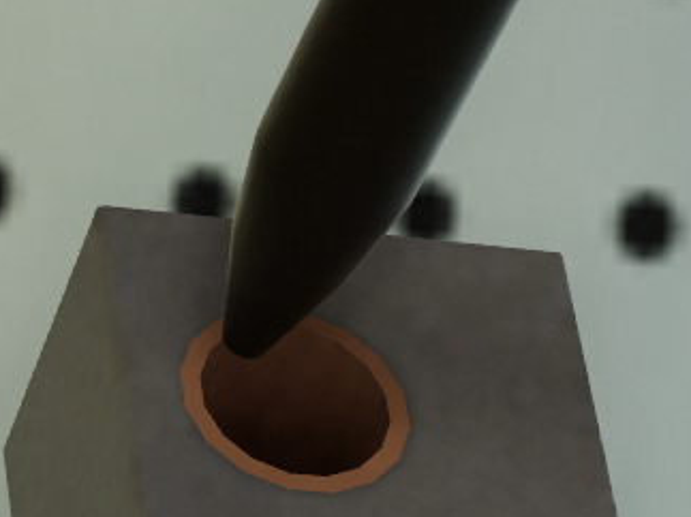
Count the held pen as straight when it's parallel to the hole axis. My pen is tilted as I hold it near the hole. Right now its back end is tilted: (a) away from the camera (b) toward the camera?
a
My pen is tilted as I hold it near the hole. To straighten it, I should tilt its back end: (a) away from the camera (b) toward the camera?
b
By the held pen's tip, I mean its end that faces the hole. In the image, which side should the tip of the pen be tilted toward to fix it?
Right
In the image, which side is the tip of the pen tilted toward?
Left
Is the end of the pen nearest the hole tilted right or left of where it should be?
left
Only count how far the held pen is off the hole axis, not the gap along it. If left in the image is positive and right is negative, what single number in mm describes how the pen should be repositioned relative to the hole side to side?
-4.7 mm
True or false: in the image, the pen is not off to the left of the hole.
False
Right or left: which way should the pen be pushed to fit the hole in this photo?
It should be pushed to the right.
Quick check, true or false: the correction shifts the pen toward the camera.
True
